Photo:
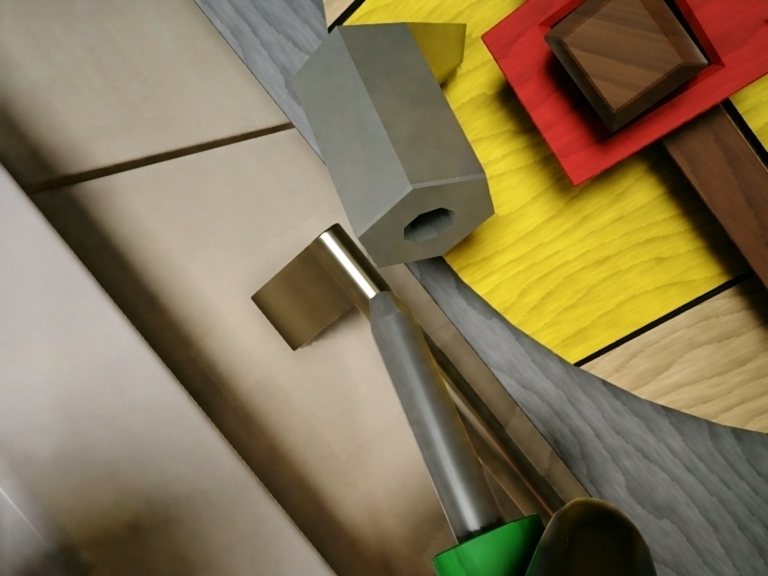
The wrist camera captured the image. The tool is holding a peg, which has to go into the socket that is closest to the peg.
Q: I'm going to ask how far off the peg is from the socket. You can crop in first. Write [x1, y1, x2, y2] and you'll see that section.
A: [210, 160, 540, 490]
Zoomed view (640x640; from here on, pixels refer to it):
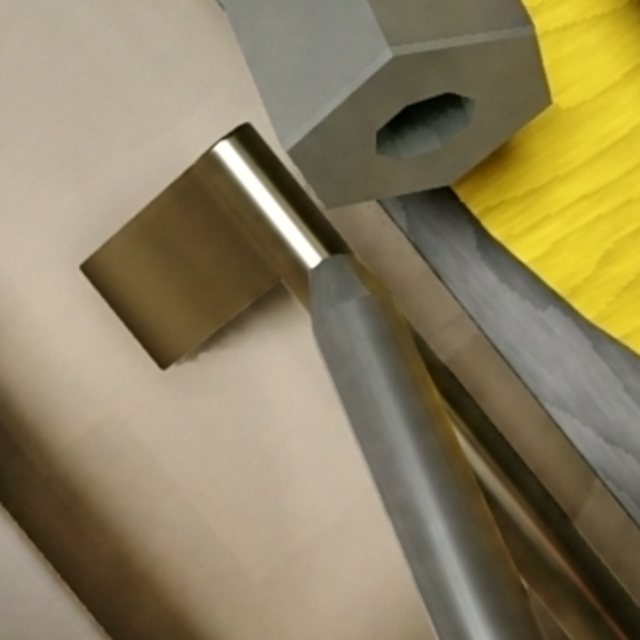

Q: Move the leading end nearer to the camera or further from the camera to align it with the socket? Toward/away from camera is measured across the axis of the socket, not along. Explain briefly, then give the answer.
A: Leading end at x=330, y=264, socket at x=425, y=127
Gap along the axis ≈ 1.9 mm
Pushed straight in, it lands at x=321, y=244
Its miss has a component of 66.0 px further from the camera
Scale that way ≈ 5.65 px/mm
Offset = 66.0 / 5.65 = 11.7 mm
So: Nearer

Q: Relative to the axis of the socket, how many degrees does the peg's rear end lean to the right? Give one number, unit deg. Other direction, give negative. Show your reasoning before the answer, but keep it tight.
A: Leading end at x=330, y=264
20 mm back along its center line: x=426, y=488
If it were straight, that would be at x=422, y=489
The difference has a component of 4.2 px to the right
At about 13.25 px/mm, that's 4.2 / 13.25 = 0.3 mm
Its rear end leans asin(0.3 / 20) = 1° that way, so its leading end points to the left
So: 1

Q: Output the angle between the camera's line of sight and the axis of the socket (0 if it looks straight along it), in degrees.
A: 62 degrees

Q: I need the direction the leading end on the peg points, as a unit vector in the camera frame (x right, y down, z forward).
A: [-0.36, -0.84, 0.41]
